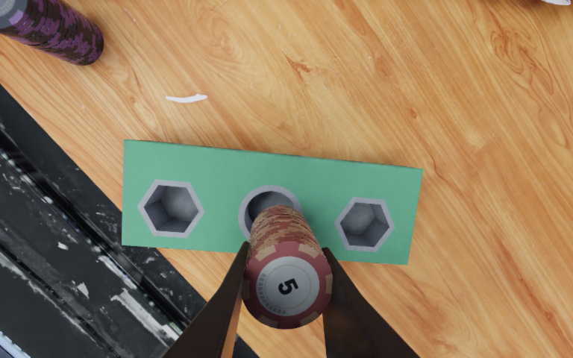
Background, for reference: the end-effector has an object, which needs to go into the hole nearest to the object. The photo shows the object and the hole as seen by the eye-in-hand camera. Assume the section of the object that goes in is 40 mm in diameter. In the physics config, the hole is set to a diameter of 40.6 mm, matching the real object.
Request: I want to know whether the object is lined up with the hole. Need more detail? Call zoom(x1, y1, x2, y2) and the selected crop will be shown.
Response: zoom(190, 120, 370, 300)
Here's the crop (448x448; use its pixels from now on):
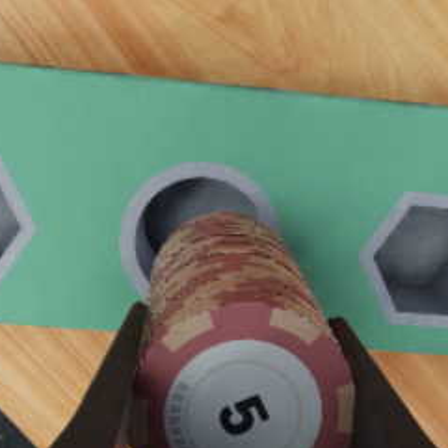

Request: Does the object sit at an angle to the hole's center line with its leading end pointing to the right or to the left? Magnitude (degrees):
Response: Left, 1.0°

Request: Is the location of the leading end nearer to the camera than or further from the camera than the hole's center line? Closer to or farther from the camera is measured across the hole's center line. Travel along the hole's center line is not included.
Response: Further

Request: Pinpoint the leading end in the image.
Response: (224, 282)

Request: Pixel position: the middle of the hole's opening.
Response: (200, 242)

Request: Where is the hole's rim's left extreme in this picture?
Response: (133, 245)

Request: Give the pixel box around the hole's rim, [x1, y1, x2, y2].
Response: [134, 177, 265, 305]

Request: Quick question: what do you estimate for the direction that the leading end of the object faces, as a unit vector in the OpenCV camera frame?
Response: [-0.07, -0.12, 0.99]

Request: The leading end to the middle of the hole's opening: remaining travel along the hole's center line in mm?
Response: 22.2 mm

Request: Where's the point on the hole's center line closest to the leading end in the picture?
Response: (200, 265)

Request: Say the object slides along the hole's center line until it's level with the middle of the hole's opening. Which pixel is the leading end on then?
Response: (221, 257)

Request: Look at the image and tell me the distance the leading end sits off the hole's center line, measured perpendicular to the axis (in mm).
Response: 8.2 mm
